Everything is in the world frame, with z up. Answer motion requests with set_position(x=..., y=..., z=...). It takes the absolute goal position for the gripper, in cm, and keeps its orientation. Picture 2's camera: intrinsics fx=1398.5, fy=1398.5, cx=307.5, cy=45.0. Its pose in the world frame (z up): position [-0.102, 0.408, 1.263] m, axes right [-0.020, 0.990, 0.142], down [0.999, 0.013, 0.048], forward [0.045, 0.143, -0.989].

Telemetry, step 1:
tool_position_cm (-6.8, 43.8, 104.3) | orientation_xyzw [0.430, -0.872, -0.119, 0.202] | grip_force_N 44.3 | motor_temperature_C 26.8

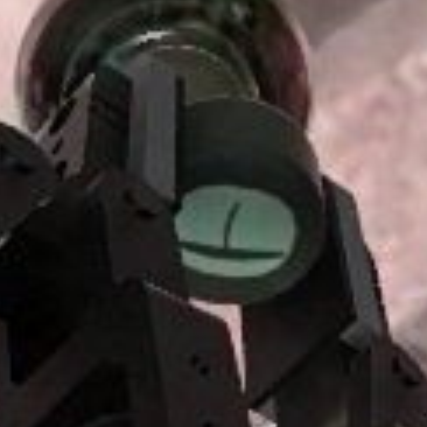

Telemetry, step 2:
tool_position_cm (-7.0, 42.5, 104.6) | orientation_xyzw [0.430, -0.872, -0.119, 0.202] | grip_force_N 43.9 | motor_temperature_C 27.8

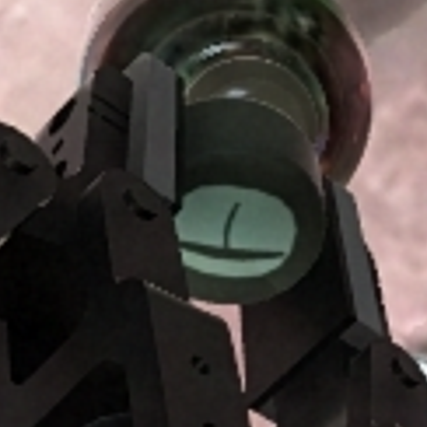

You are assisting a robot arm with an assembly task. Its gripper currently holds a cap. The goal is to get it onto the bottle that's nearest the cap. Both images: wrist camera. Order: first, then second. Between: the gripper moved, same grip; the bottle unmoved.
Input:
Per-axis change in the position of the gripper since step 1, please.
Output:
(-0.2, -1.3, 0.3)
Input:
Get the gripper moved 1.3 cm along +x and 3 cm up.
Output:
set_position(x=-5.7, y=42.5, z=107.6)
